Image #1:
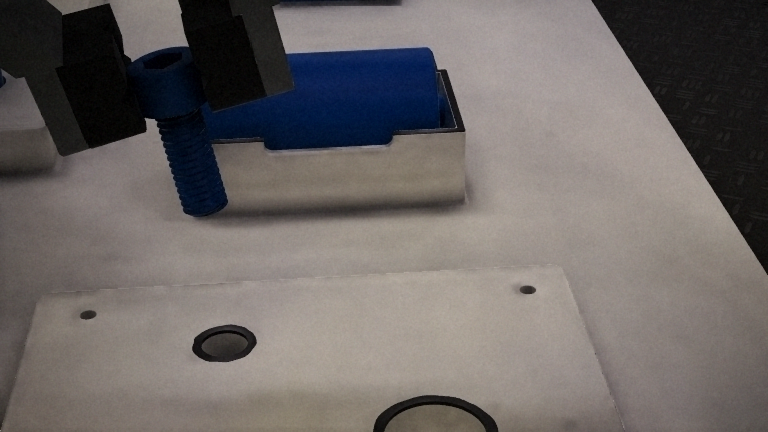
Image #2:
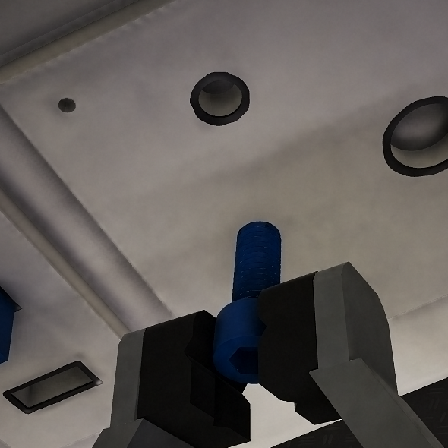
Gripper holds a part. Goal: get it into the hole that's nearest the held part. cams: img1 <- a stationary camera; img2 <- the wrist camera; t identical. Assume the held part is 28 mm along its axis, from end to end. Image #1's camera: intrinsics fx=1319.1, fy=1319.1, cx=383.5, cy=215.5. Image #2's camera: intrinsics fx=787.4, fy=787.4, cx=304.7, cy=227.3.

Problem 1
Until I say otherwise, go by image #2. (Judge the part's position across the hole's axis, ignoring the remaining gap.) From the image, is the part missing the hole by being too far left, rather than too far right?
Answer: No
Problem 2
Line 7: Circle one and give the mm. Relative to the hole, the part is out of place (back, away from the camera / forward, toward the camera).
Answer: Back, away from the camera, 8.6 mm
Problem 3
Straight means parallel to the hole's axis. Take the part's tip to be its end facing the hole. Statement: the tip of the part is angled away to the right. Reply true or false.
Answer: true
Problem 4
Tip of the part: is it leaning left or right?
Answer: Right.
